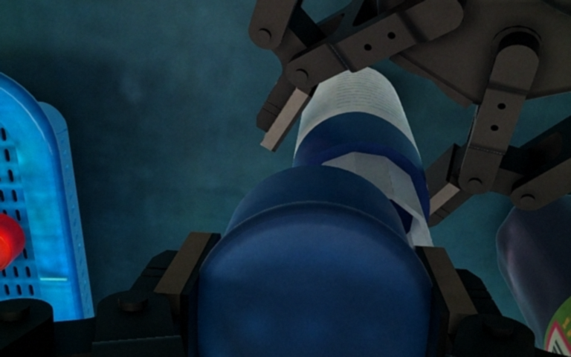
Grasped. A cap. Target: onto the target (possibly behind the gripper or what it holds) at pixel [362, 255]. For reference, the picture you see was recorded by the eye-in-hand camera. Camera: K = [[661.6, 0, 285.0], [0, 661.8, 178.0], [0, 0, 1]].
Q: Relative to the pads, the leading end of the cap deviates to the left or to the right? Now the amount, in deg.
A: 0°
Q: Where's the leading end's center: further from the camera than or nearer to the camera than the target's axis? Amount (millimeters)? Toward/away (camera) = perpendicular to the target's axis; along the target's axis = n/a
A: nearer, 10.1 mm
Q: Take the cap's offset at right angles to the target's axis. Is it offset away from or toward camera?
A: Toward
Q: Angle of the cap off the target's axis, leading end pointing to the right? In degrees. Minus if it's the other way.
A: -1
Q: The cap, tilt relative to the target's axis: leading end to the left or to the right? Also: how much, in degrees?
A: left, 1°
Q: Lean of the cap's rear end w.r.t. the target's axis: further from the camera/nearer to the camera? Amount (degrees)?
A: nearer, 2°
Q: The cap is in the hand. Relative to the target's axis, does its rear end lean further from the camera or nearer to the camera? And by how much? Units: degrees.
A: nearer, 2°
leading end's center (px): [315, 251]
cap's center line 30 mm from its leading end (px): [312, 310]
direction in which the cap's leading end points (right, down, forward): [0.06, -0.30, 0.95]
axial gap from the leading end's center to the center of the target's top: 18.7 mm
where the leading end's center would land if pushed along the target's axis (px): [317, 222]
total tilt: 2°
